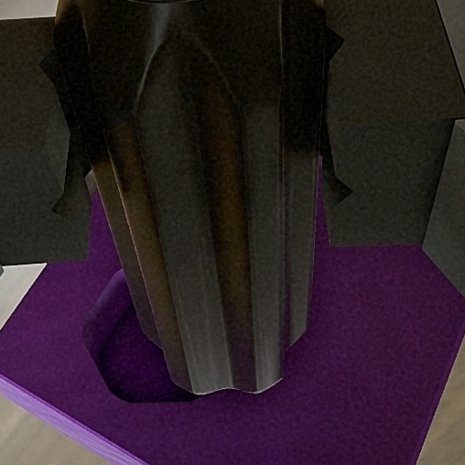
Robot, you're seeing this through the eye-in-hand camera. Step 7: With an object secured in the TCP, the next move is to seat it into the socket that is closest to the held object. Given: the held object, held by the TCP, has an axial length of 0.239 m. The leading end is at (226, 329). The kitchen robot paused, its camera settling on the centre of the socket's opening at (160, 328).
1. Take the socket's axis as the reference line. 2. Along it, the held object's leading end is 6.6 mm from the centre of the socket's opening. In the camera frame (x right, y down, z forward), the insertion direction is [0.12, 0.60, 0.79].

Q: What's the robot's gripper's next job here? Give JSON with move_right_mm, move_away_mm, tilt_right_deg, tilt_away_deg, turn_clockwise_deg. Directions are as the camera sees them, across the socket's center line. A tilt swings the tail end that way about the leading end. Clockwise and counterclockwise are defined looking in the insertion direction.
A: {"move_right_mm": -9.3, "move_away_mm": 4.7, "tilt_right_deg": 0, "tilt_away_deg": -3, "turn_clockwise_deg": 0}
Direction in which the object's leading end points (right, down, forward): [0.13, 0.65, 0.75]
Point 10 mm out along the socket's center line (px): (152, 300)
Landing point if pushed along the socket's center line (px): (227, 346)
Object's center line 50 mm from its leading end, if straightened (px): (204, 115)
